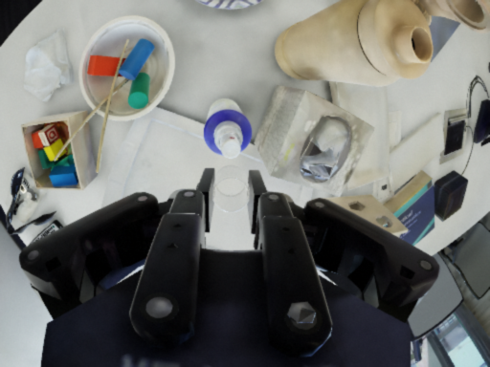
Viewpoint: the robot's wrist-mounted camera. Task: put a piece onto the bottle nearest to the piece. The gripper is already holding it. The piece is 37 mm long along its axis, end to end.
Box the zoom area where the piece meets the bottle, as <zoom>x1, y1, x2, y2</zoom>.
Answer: <zoom>170, 90, 300, 220</zoom>
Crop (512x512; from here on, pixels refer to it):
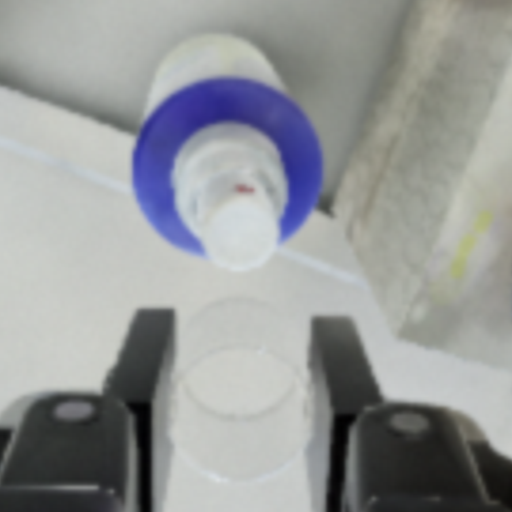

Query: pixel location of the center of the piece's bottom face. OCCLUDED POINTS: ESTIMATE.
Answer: (238, 359)

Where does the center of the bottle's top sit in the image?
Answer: (240, 235)

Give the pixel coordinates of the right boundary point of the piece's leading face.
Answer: (302, 350)

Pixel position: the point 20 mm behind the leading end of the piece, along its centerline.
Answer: (239, 386)

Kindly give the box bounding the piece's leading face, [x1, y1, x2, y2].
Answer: [174, 296, 302, 420]

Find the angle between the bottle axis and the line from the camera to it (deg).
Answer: 19

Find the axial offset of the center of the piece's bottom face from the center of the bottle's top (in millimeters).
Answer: 28.7

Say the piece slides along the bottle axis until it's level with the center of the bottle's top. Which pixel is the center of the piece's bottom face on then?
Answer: (231, 298)

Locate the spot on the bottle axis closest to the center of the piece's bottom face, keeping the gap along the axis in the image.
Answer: (249, 286)

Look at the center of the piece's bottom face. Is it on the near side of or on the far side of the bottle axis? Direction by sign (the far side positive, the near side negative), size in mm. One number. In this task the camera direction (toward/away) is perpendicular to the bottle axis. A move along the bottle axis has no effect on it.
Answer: 13.7

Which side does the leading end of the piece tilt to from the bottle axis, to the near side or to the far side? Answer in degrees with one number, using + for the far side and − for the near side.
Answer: 15

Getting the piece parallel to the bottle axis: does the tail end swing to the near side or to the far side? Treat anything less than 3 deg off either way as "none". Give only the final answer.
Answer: Far side
